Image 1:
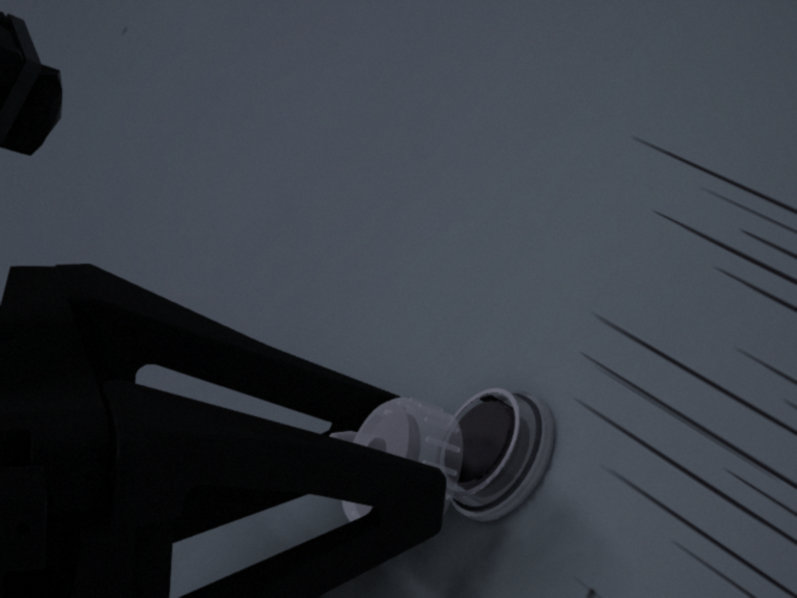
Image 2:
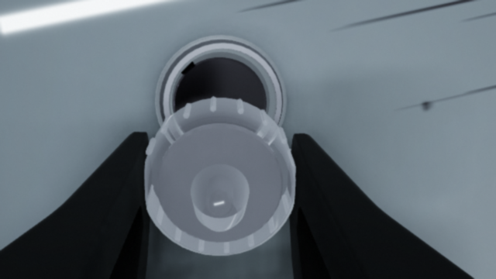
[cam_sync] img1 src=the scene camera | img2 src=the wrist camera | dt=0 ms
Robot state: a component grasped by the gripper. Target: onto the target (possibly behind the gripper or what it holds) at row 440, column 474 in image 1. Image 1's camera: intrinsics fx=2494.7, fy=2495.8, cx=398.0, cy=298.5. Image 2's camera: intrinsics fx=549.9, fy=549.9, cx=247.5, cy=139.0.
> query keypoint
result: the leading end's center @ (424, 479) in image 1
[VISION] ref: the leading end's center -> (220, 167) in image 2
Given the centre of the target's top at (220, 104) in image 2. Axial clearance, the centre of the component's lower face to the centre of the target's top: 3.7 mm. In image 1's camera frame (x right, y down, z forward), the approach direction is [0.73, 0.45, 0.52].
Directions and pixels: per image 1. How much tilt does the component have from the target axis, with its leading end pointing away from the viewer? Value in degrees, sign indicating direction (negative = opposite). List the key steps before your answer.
If it were straight, the component would be seen about 56° from end-on
It's seen about 63° from end-on
Its tail end leans 63 - 56 = 7° away from the viewer, so its leading end points toward the viewer
Answer: -7
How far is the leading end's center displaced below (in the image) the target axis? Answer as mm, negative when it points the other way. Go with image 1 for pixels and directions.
12.4
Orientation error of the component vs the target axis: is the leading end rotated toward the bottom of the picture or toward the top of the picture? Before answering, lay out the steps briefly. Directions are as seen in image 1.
Leading end at (424, 479)
10 mm back along its center line: (384, 465)
If it were straight, that would be at (390, 459)
The difference has a component of 7.7 px toward the bottom of the picture
At about 4.73 px/mm, that's 7.7 / 4.73 = 1.6 mm
Its tail end leans asin(1.6 / 10) = 9° that way, so its leading end points toward the top of the picture
Answer: Up
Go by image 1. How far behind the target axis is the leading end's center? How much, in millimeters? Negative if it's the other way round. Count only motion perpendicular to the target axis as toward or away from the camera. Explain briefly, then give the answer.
Leading end at (424, 479), target at (474, 440)
Gap along the axis ≈ 3.7 mm
Pushed straight on, it lands at (436, 486)
Its miss has a component of 10.3 px away from the viewer
Scale that way ≈ 2.67 px/mm
Offset = 10.3 / 2.67 = 3.9 mm
Answer: 3.9
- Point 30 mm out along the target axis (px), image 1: (371, 380)
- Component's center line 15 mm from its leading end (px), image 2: (220, 195)
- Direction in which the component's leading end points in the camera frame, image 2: [-0.05, -0.30, 0.95]
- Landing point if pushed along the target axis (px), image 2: (219, 164)
